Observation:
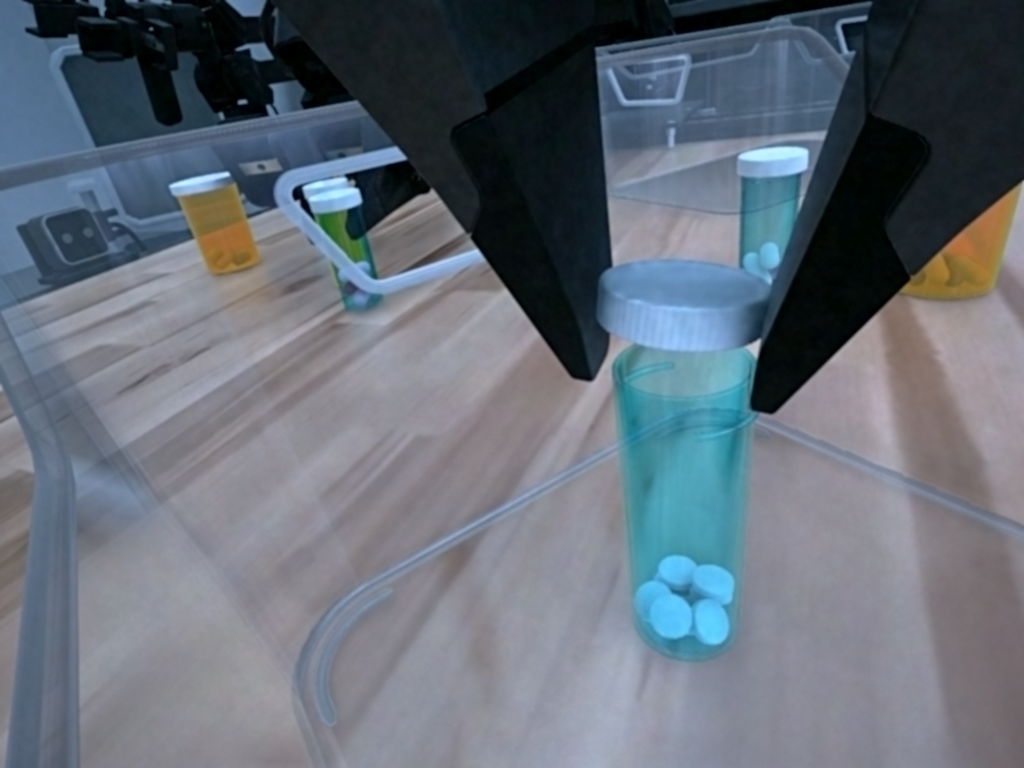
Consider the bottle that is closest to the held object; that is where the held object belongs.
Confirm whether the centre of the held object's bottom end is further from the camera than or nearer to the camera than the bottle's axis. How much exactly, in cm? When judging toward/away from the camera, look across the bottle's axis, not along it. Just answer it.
further, 0.25 cm
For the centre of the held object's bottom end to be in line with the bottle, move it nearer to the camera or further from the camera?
nearer
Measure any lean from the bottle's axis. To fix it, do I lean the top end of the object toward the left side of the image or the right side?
Left side
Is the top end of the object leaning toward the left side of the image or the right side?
Right side
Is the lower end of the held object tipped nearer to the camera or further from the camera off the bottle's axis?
nearer
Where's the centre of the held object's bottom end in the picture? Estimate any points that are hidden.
(678, 320)
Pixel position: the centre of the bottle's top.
(682, 363)
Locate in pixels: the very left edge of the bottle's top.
(611, 364)
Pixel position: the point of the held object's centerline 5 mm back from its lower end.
(682, 290)
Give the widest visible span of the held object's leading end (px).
170 px
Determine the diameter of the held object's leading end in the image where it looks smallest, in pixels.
58 px
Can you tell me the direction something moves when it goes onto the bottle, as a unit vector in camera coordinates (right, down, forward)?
[0.14, 0.87, 0.47]
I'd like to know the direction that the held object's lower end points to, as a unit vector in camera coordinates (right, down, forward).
[0.01, 0.89, 0.46]
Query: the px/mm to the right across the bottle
6.4
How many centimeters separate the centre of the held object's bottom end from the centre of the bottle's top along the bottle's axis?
0.66 cm
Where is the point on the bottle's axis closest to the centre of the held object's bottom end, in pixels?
(682, 326)
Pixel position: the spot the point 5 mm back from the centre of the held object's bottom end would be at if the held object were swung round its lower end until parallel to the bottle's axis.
(678, 290)
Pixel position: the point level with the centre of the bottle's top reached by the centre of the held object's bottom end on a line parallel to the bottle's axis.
(679, 356)
